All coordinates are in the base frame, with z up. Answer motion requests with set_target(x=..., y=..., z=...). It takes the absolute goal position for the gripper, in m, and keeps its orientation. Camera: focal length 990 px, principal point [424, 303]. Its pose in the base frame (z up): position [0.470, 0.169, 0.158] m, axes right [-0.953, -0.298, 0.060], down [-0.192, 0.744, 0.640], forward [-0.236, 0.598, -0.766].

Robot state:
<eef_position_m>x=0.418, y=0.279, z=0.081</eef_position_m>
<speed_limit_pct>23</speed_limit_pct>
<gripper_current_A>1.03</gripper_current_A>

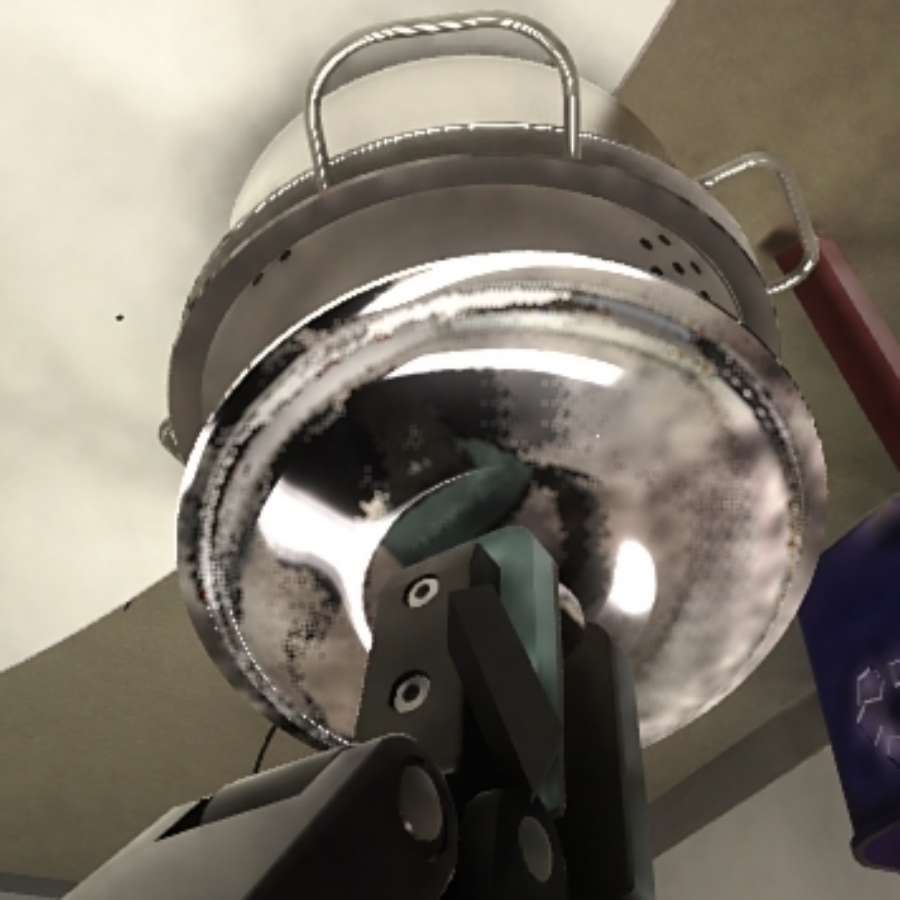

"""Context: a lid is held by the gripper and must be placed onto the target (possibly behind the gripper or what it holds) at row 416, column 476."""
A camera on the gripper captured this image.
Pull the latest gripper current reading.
1.03 A
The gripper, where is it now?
x=0.418, y=0.279, z=0.081
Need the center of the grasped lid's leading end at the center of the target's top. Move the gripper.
set_target(x=0.421, y=0.275, z=0.057)
